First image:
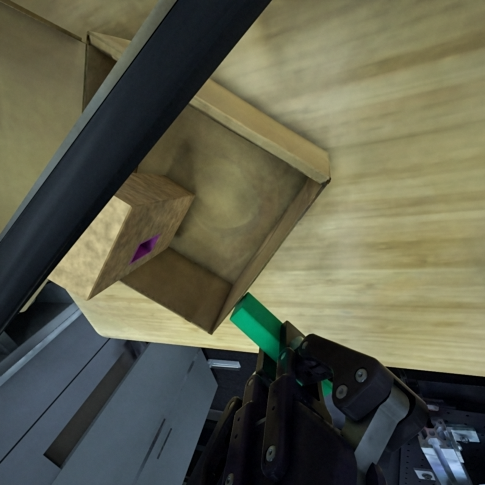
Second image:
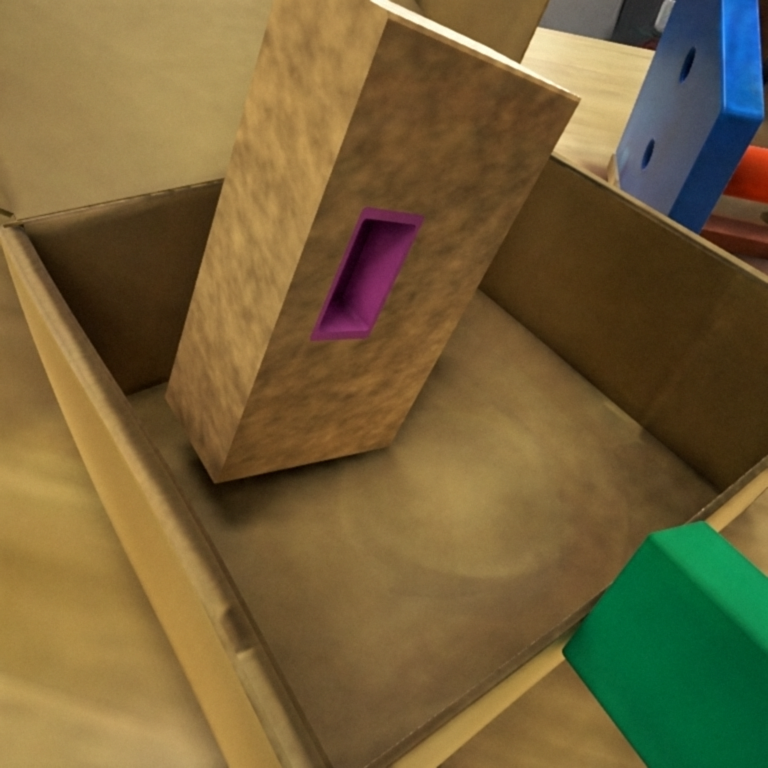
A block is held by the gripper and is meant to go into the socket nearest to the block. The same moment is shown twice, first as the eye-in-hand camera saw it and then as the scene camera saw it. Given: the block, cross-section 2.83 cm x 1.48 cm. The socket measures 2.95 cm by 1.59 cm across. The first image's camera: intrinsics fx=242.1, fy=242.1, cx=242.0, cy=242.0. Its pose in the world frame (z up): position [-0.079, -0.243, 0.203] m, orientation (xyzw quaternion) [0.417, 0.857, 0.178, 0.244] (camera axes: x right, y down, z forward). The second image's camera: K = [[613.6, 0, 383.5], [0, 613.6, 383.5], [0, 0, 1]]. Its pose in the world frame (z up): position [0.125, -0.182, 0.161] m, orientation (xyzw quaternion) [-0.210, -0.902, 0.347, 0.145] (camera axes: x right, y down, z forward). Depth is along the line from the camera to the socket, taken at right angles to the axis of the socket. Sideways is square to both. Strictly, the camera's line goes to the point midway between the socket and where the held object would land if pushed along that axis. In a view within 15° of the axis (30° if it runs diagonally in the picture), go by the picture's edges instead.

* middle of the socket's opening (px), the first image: (145, 248)
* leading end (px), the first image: (239, 304)
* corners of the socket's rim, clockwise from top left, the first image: (140, 244), (158, 235), (150, 251), (130, 263)
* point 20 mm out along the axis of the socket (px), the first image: (168, 262)
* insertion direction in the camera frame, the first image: [-0.85, -0.53, -0.05]
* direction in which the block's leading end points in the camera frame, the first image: [-0.74, -0.68, -0.01]
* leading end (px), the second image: (628, 586)
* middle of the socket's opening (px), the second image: (366, 279)
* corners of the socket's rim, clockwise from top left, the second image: (364, 218), (417, 225), (367, 330), (316, 332)
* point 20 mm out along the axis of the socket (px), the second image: (417, 331)
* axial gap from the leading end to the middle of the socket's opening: 82.6 mm
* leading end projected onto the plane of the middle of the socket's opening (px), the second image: (351, 295)
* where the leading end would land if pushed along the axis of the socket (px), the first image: (147, 249)

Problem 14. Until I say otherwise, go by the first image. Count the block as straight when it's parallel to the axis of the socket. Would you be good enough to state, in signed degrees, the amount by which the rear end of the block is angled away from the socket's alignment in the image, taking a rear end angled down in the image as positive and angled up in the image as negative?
+11.1°

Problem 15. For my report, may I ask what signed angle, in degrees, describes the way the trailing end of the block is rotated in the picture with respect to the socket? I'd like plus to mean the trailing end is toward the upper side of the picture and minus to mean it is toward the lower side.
-11.1°

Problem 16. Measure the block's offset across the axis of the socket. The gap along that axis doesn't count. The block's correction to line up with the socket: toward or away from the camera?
Toward

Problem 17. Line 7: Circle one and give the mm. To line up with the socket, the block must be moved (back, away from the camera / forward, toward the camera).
Forward, toward the camera, 4.8 mm
